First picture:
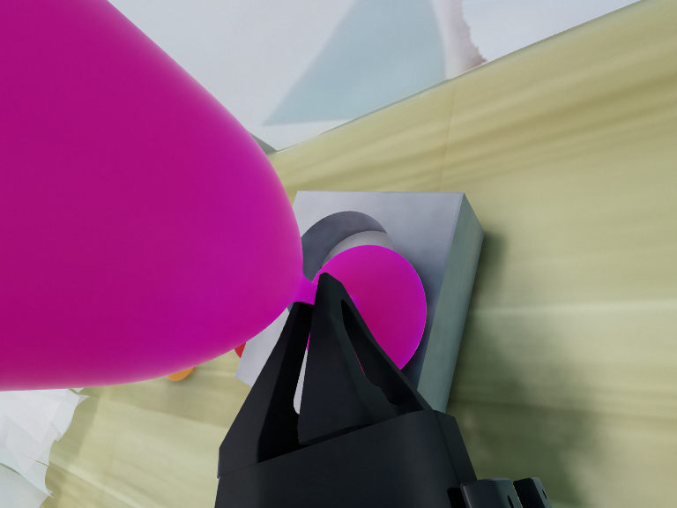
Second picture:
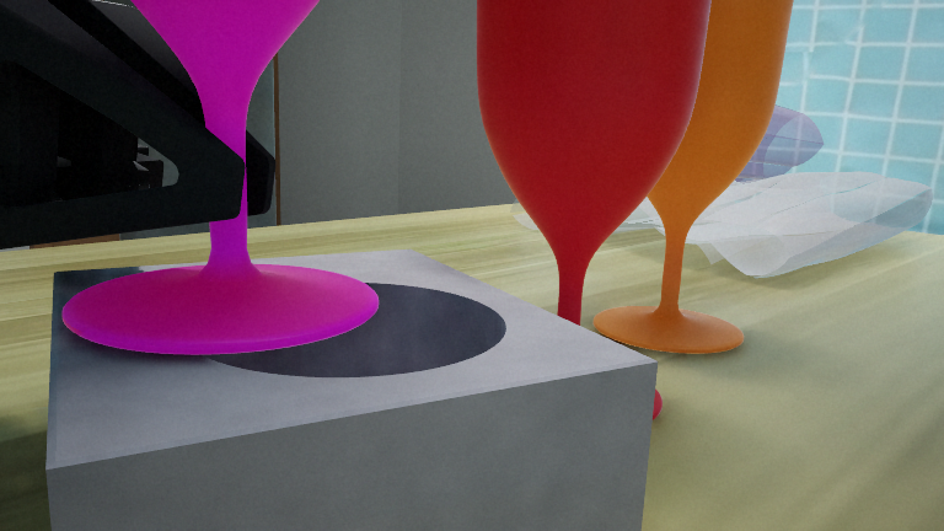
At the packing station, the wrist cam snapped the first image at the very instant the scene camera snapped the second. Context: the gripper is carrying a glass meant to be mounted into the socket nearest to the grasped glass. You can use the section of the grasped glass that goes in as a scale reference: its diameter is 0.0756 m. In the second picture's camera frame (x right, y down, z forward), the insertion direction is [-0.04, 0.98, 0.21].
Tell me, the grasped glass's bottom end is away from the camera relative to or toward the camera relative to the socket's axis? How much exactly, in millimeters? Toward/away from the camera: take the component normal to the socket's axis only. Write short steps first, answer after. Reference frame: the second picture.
The second picture: leading end at (230, 305), socket at (349, 320)
The first picture: leading end at (358, 311), socket at (333, 271)
Let g be the gap along the axis, d the offset away from the second picture's camera, and s the offset to the right in the second picture
s ≈ -29.3 mm
In the second picture it looks 3.9 mm out along the axis: 0.96 g + 0.29 d + 0.02 s = 3.9
In the first picture it looks 13.4 mm across the axis (down is positive): 1.0 d - 0.05 s = 13.4
Solving: g = 1.1 mm, d = 11.9 mm
Answer: 11.9 mm away
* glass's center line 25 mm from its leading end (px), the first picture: (332, 301)
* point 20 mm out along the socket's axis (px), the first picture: (313, 261)
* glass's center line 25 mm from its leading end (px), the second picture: (227, 209)
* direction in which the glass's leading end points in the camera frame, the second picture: [-0.04, 0.98, 0.22]
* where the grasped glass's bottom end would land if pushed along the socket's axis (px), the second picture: (230, 310)
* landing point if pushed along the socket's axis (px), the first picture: (359, 311)
